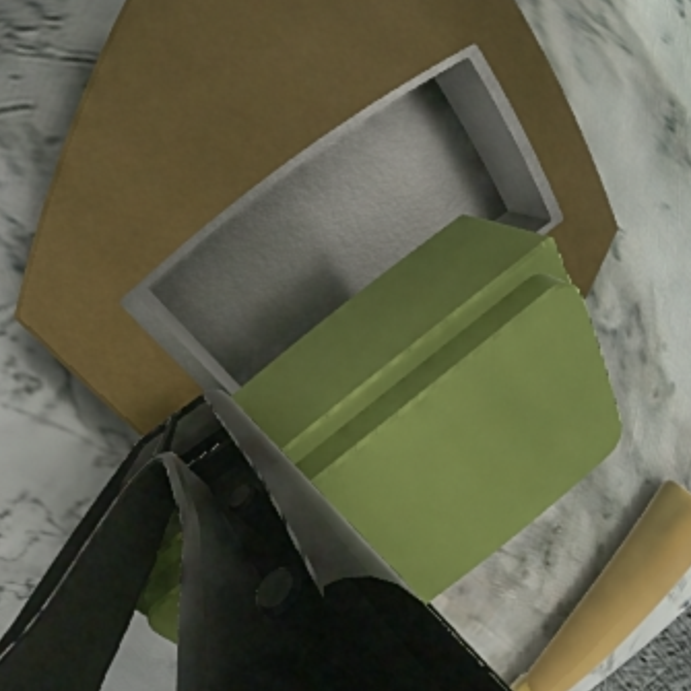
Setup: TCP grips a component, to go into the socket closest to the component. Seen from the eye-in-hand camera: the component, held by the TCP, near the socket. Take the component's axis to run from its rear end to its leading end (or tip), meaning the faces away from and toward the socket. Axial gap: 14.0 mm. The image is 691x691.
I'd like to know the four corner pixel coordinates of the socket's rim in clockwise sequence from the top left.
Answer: [137, 296], [468, 56], [552, 220], [274, 439]
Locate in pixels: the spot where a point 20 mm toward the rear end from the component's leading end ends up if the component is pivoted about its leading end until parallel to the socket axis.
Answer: [402, 509]
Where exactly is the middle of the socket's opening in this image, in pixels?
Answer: [371, 242]
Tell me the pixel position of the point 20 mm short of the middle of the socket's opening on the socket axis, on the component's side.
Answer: [432, 265]
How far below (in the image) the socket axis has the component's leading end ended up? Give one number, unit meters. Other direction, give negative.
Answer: +0.0250
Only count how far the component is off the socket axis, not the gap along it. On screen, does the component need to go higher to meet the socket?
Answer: Yes
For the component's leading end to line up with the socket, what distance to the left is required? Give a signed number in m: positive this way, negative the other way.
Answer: -0.0084
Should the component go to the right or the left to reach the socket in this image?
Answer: The right
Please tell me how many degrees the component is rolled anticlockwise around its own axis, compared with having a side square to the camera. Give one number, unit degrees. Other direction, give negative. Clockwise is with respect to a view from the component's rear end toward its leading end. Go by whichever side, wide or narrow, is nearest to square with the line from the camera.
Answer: +3
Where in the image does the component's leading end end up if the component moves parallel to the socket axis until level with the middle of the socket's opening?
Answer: [317, 393]
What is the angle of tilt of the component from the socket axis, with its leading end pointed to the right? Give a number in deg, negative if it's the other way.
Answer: 0
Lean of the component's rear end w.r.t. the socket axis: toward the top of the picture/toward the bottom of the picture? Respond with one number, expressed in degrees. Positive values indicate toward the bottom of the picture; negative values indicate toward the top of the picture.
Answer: +1
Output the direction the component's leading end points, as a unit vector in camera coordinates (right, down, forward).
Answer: [-0.27, -0.51, 0.81]
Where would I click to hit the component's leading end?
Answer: [345, 431]
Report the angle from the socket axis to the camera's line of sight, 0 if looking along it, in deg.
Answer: 24 degrees
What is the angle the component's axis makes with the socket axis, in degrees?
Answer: 1 degree
